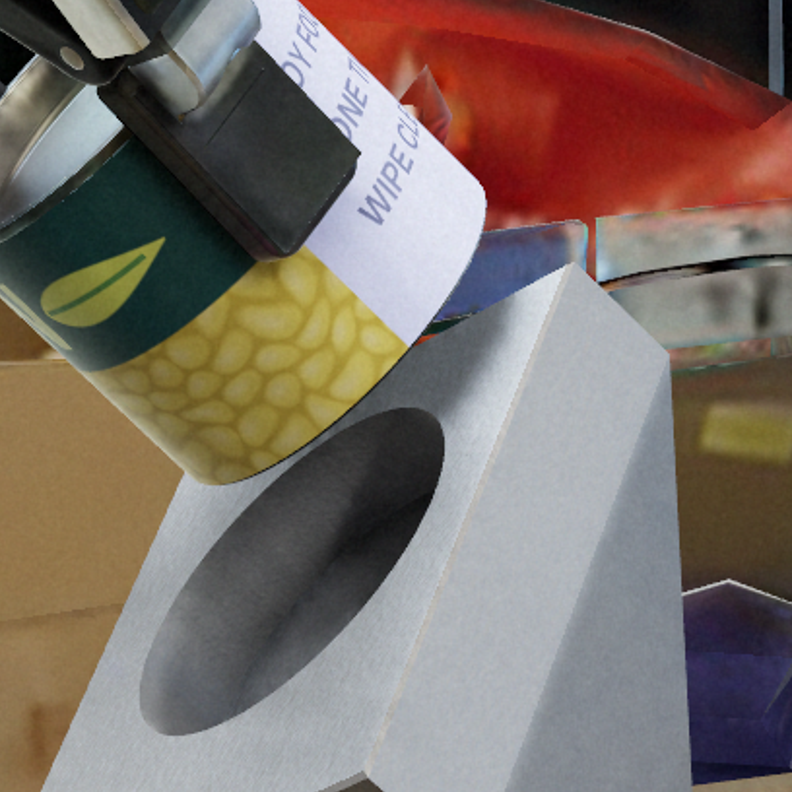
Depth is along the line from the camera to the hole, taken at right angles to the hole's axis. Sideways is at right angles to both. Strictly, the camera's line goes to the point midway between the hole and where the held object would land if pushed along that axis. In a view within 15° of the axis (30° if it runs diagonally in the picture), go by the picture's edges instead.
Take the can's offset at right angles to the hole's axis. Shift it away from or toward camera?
Toward
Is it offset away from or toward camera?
Away
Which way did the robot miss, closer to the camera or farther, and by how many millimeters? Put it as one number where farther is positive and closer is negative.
+20.7 mm
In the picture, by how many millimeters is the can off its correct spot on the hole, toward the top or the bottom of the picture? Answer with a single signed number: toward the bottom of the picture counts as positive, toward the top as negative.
-31.4 mm
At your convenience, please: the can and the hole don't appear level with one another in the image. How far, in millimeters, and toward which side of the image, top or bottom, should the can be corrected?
Toward the bottom, 31.4 mm
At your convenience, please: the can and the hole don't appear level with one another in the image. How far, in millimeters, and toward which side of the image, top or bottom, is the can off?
Toward the top, 31.4 mm
